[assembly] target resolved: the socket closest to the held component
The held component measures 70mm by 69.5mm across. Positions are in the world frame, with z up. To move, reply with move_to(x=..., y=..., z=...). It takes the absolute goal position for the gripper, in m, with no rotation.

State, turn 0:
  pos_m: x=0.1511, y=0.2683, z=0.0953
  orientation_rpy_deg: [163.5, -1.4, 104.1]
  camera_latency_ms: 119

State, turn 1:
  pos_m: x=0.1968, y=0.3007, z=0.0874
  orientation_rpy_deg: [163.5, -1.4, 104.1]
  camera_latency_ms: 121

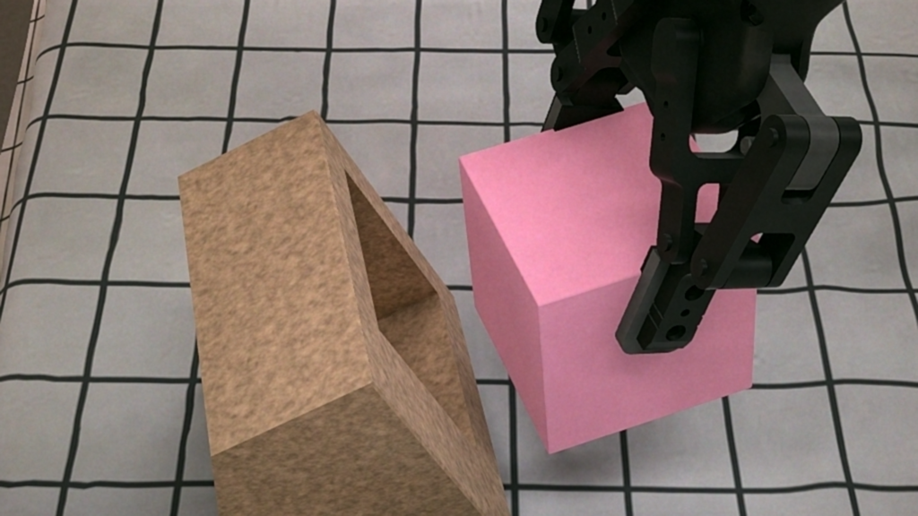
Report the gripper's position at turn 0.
x=0.1511, y=0.2683, z=0.0953
